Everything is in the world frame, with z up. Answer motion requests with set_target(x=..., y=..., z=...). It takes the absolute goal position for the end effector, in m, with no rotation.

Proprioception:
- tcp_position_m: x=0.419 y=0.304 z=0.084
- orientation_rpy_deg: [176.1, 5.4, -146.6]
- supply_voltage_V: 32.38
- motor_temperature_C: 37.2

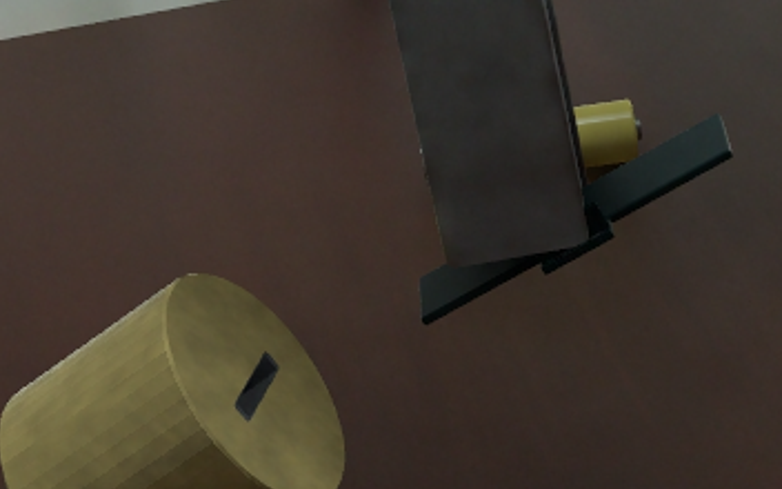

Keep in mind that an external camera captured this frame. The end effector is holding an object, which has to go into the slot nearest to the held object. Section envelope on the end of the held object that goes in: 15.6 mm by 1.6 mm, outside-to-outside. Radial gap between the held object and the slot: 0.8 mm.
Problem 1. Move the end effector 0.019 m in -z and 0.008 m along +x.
set_target(x=0.427, y=0.304, z=0.065)
